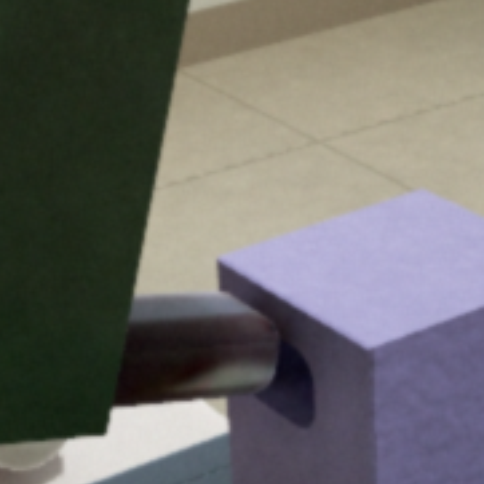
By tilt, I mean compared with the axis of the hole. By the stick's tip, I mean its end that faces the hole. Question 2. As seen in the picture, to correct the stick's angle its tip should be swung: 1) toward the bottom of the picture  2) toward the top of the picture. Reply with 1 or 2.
2

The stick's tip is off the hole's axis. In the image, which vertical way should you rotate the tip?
Up

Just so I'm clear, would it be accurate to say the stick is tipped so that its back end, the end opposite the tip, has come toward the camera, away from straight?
Yes

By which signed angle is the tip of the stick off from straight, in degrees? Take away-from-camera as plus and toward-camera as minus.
+8°

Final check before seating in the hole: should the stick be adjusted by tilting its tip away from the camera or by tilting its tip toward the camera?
It should be adjusted by tilting its tip 8° toward the camera.

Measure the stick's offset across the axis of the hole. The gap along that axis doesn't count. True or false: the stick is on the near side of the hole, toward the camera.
True

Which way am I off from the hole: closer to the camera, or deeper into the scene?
Closer to the camera.

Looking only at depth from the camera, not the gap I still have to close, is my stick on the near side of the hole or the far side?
It's on the near side.

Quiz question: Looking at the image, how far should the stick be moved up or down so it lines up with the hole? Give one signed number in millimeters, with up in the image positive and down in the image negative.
-5.2 mm

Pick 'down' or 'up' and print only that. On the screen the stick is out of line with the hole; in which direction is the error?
up

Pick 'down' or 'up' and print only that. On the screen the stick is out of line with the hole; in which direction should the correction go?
down
